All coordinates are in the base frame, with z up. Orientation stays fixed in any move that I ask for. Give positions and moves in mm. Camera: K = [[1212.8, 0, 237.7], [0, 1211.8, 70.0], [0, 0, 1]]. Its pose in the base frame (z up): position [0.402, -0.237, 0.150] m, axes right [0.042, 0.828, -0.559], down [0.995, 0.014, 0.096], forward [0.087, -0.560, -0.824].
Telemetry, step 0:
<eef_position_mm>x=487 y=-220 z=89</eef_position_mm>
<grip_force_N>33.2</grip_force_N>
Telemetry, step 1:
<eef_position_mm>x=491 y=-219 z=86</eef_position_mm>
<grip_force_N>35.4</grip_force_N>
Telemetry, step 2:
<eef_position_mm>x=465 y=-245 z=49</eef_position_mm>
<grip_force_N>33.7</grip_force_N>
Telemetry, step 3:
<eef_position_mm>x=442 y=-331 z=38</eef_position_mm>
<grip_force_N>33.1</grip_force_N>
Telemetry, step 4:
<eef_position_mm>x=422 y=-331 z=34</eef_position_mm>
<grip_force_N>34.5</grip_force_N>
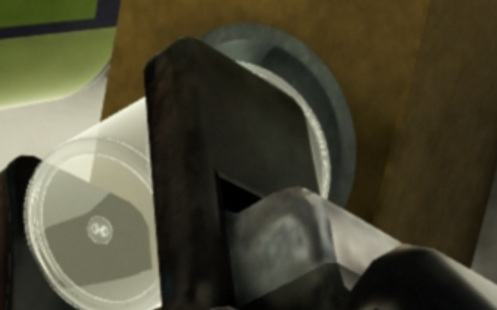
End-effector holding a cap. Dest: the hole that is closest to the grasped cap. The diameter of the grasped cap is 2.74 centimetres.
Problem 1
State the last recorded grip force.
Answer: 34.5 N
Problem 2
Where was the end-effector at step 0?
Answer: x=487 y=-220 z=89
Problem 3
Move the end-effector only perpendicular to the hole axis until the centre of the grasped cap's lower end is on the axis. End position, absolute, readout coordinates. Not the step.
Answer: x=420 y=-332 z=34
